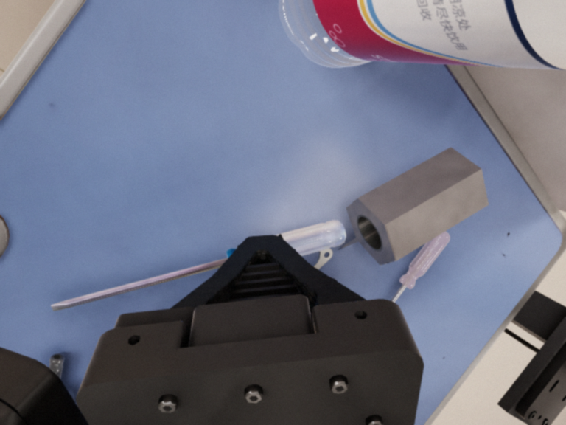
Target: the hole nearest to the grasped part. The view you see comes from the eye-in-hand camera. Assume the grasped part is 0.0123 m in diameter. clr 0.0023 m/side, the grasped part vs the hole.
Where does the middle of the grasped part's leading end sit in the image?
(343, 230)
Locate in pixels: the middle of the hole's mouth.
(369, 233)
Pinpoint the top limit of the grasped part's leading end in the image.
(340, 220)
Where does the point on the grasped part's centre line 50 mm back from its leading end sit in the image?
(240, 258)
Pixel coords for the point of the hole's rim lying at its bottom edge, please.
(378, 249)
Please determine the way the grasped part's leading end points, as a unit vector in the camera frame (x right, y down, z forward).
[0.95, -0.23, 0.22]
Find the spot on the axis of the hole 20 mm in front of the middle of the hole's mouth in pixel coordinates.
(333, 253)
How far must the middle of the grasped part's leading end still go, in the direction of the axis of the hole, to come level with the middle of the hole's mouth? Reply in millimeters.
9 mm
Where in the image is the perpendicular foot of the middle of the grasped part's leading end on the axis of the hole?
(353, 242)
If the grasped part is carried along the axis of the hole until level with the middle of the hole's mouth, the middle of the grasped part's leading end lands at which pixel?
(359, 222)
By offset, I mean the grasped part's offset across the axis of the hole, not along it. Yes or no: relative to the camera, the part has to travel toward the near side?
Yes
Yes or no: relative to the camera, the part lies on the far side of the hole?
Yes
